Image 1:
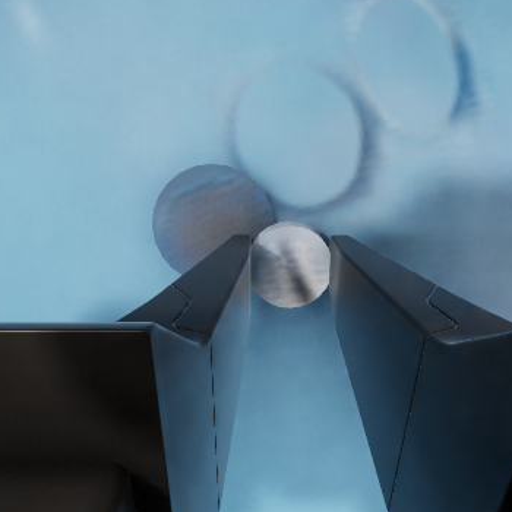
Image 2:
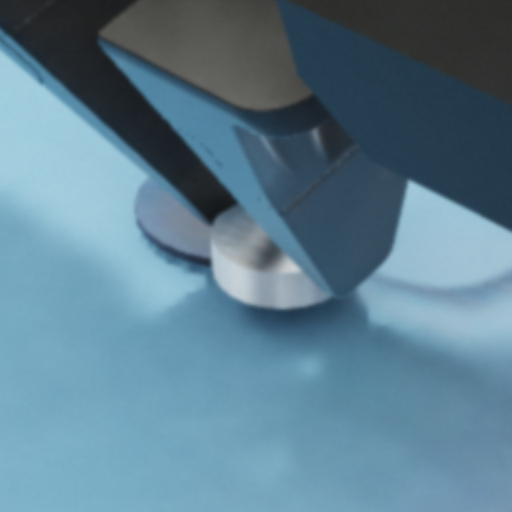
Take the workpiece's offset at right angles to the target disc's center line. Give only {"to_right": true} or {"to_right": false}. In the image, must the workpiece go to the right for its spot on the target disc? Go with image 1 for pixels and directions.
{"to_right": false}
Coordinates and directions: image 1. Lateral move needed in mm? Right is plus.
-18.5 mm
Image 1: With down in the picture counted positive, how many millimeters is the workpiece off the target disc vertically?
8.8 mm
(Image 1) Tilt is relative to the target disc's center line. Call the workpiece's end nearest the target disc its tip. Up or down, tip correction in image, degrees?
Down 3°
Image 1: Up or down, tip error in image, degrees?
Up 3°
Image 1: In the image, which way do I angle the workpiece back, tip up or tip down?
Tip down
